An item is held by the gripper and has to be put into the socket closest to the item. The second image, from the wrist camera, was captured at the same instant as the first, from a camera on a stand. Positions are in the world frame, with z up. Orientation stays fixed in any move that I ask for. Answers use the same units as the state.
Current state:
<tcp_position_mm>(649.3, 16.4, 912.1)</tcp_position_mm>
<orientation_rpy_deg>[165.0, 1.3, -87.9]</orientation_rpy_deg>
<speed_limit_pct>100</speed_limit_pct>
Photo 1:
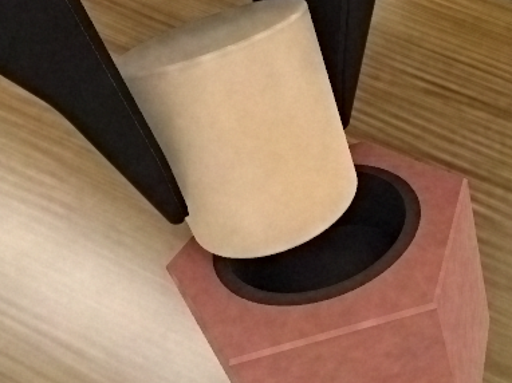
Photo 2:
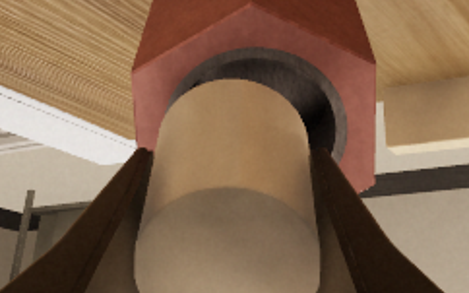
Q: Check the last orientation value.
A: [165.0, 1.3, -87.9]

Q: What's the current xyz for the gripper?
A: (649.3, 16.4, 912.1)
